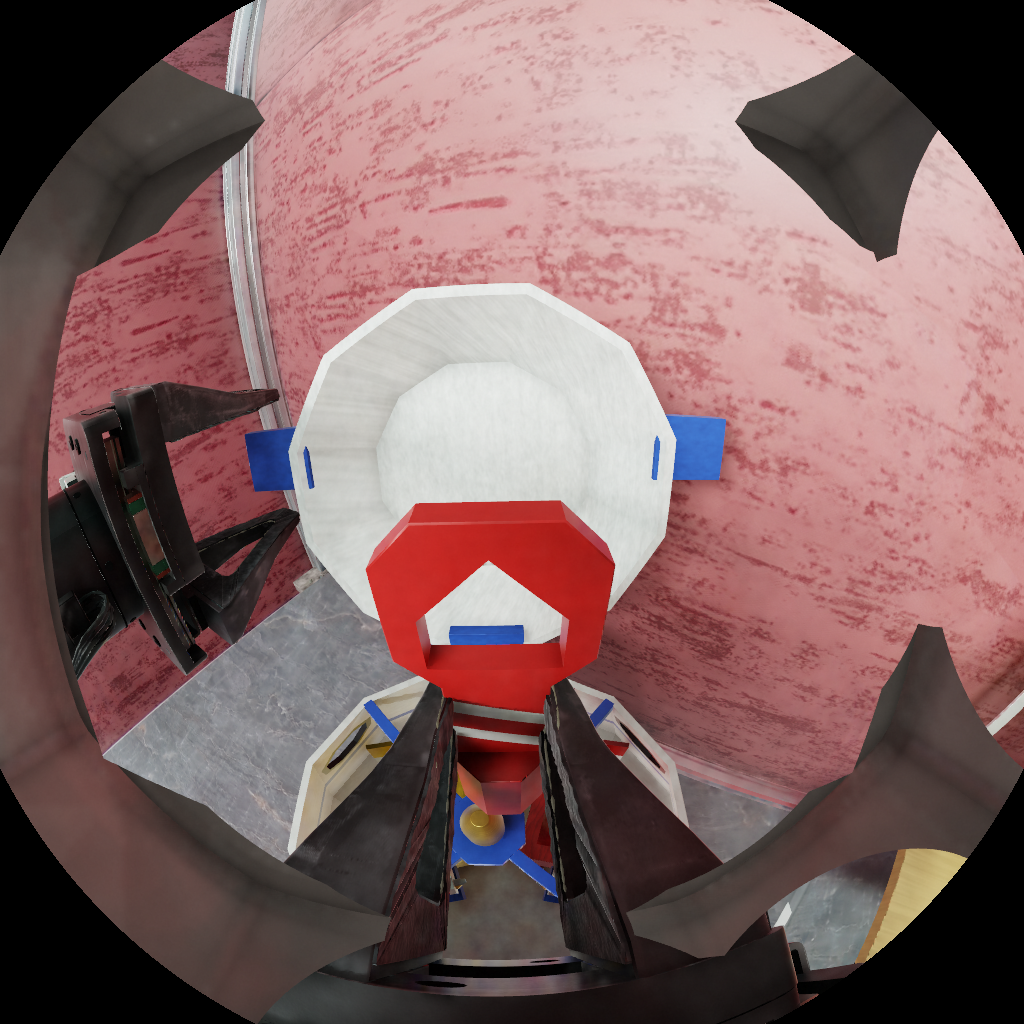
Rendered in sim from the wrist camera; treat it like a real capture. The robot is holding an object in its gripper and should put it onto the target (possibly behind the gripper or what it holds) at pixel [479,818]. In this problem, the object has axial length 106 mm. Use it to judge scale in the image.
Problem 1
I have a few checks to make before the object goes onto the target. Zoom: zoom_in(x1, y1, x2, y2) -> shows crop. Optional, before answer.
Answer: zoom_in(430, 730, 560, 860)
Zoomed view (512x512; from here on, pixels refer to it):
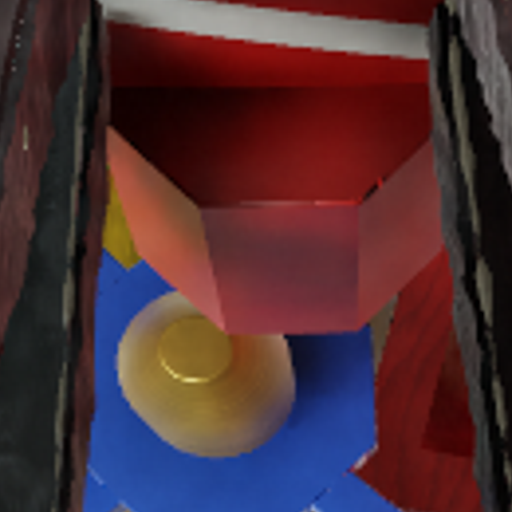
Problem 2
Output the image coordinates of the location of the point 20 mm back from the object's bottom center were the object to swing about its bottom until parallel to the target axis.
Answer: (280, 137)
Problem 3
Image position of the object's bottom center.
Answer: (289, 202)
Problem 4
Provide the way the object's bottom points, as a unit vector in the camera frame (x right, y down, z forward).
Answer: [0.01, 0.87, 0.49]
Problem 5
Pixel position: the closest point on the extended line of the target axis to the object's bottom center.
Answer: (180, 318)
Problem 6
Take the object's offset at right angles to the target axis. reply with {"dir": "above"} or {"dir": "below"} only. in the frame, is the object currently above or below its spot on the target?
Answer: {"dir": "above"}
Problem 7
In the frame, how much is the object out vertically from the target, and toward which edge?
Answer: 11.4 mm, toward the top edge
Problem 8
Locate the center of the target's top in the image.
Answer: (196, 349)
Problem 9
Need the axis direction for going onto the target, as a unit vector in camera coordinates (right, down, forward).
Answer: [0.01, 0.81, 0.58]
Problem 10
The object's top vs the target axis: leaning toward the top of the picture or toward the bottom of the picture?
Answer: up
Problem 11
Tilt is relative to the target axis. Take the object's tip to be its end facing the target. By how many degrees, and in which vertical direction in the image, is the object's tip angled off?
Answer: 6° down
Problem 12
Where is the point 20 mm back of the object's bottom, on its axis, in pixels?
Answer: (282, 112)
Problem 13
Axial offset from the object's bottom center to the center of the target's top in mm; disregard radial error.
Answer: Can't tell exactly when looking along the axis: about 5 to 22 mm. A side view would settle it.
